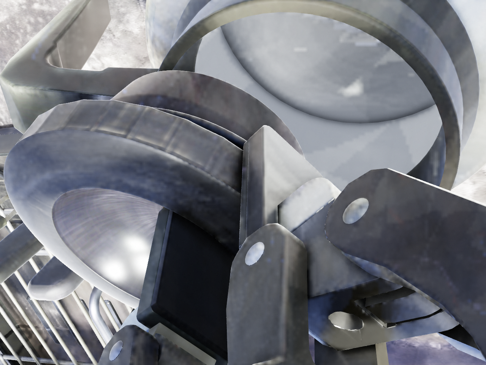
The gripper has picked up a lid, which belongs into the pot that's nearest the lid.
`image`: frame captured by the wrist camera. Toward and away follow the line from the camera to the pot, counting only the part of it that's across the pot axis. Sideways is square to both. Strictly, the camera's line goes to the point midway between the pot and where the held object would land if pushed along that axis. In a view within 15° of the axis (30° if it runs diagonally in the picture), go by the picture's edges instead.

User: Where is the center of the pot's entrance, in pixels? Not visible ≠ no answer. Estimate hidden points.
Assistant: [293, 152]

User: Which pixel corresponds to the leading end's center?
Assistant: [209, 151]

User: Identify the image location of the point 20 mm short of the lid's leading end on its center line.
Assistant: [183, 199]

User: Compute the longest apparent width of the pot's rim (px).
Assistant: 292 px

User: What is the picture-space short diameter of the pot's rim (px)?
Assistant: 237 px

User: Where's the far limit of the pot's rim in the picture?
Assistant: [245, 240]

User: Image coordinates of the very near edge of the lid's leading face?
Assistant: [234, 83]

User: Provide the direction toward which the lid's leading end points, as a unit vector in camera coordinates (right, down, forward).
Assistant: [0.34, -0.74, 0.58]

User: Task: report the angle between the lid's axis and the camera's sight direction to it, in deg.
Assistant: 53.1°

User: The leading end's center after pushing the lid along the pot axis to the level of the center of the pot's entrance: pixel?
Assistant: [219, 134]

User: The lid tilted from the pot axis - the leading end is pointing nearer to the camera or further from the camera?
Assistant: Nearer

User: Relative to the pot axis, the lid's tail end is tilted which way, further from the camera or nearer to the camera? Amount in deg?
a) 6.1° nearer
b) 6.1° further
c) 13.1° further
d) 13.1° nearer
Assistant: c

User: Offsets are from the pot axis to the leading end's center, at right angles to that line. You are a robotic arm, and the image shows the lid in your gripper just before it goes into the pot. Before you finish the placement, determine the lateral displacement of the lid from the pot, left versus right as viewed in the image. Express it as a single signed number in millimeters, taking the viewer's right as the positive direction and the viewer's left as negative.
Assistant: -24.1 mm
